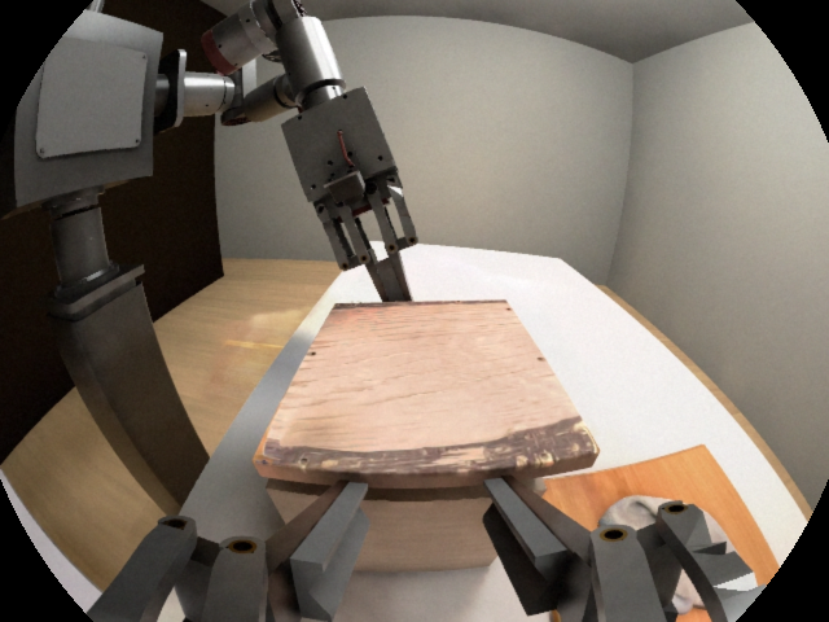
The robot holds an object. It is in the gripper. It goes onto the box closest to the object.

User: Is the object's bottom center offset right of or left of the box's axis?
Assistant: Right
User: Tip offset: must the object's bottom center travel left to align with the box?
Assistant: Yes
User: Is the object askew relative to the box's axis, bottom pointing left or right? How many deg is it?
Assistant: Right, 4.9°
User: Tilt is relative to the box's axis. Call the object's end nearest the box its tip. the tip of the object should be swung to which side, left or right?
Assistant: left
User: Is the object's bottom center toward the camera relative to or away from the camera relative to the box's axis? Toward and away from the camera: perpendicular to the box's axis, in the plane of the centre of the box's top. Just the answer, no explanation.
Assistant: Toward
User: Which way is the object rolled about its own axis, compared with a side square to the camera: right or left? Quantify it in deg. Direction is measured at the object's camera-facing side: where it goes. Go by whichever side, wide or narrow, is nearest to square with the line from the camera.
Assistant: Right, 1.1°
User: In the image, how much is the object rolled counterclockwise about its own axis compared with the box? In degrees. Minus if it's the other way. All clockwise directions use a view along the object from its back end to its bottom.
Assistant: -2.3
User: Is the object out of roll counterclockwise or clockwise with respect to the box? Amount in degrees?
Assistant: Clockwise, 2.3°
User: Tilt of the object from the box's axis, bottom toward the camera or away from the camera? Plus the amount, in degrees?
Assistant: Toward, 0.7°
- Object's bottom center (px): [423, 371]
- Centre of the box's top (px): [406, 393]
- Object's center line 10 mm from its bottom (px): [423, 358]
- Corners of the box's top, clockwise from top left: [324, 329], [483, 335], [548, 489], [263, 488]
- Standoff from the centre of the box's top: 27 mm
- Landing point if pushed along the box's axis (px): [420, 403]
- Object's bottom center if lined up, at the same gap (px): [407, 361]
